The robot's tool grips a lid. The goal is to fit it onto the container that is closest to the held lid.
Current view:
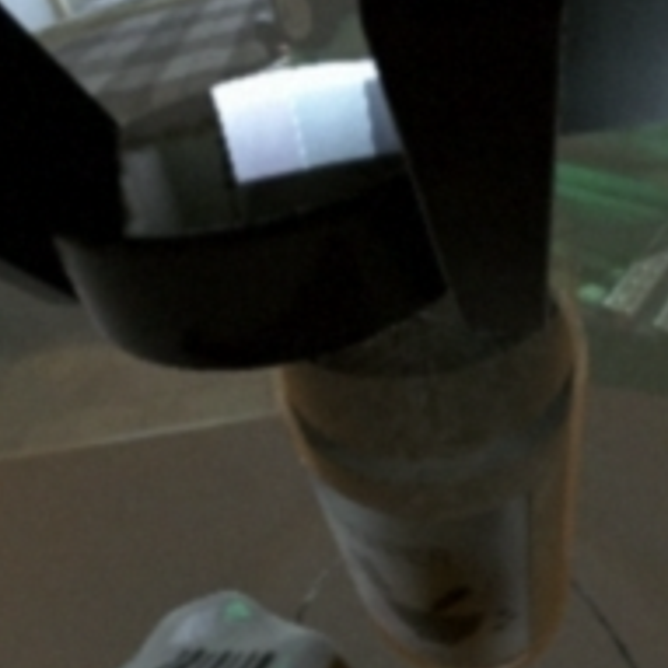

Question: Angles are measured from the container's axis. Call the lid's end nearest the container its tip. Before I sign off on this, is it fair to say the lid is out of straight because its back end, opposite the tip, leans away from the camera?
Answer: Yes

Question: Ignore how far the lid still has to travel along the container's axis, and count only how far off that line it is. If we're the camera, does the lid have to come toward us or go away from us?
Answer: away from us

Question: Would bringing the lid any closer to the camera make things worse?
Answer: Yes

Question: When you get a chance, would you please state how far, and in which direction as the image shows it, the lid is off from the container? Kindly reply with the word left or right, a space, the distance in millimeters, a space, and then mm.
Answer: left 12.7 mm

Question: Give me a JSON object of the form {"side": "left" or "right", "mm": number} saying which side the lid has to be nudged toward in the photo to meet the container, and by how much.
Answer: {"side": "right", "mm": 12.7}

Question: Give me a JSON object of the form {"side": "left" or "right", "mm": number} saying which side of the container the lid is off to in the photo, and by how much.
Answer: {"side": "left", "mm": 12.7}
